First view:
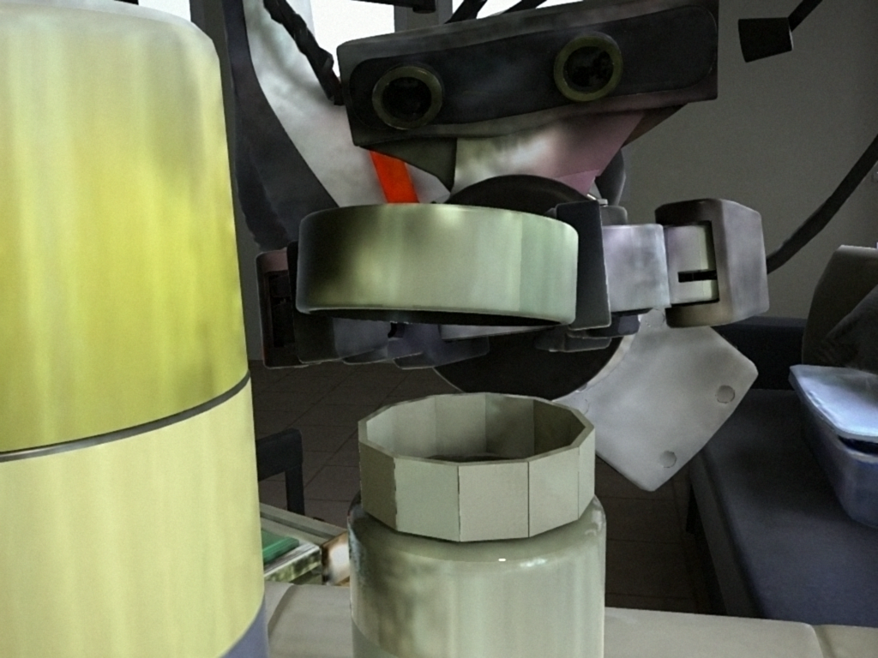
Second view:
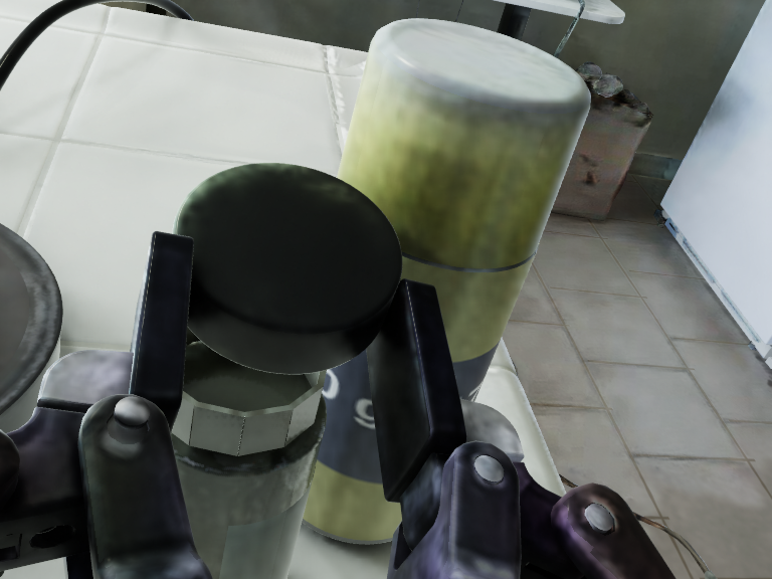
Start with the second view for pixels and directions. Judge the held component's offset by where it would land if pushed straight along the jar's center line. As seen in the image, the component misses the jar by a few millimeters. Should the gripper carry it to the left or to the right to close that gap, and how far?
To the left, 6 mm
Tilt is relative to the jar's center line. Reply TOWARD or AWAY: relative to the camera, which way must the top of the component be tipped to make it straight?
AWAY
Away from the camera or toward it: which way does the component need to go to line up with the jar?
toward
